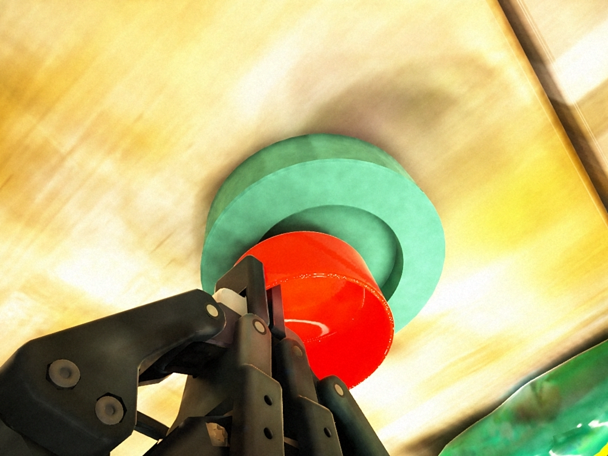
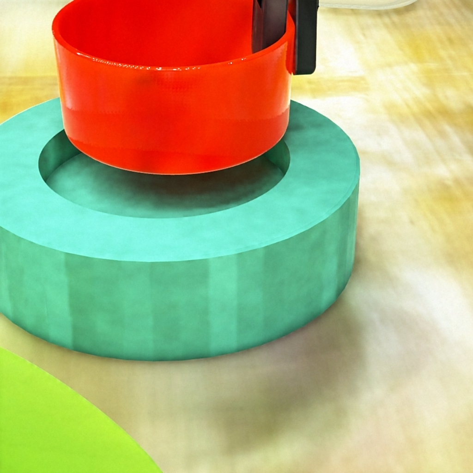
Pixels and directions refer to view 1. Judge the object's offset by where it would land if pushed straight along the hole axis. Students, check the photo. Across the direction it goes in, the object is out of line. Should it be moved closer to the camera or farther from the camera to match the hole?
Closer
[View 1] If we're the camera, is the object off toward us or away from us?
away from us
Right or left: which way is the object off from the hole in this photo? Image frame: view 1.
It's off to the left.
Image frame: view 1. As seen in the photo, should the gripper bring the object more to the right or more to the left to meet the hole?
It should bring it more to the right.
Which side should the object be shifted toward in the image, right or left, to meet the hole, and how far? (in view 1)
Right, 15 mm
